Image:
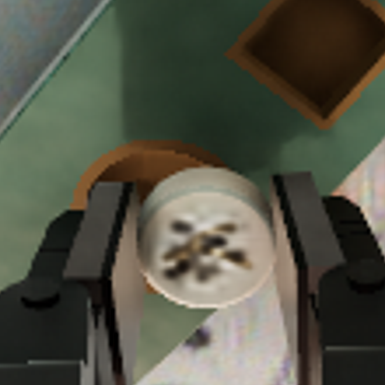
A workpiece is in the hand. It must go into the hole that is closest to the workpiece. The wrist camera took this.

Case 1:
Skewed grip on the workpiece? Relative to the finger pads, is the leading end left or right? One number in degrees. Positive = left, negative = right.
0

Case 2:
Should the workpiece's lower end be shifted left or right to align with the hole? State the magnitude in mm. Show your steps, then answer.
Leading end at (206, 226), hole at (160, 220)
Gap along the axis ≈ 4.8 mm
Pushed straight in, it lands at (206, 214)
Its miss has a component of 45.4 px right
Scale that way ≈ 5.41 px/mm
Offset = 45.4 / 5.41 = 8.4 mm
Answer: 8.4 mm left

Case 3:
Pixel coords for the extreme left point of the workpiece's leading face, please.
(139, 224)

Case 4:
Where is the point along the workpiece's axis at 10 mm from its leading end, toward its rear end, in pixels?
(206, 249)

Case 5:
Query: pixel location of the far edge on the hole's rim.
(160, 283)

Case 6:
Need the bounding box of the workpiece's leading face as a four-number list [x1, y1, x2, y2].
[139, 164, 273, 284]

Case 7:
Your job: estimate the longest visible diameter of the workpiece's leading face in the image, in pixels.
134

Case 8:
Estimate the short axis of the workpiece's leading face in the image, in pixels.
120

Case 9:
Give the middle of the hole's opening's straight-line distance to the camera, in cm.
15.0 cm

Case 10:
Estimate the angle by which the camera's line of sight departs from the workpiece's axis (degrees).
23

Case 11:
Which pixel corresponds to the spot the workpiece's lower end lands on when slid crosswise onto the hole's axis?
(159, 233)

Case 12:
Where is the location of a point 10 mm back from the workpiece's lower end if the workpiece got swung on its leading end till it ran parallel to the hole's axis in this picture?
(207, 255)
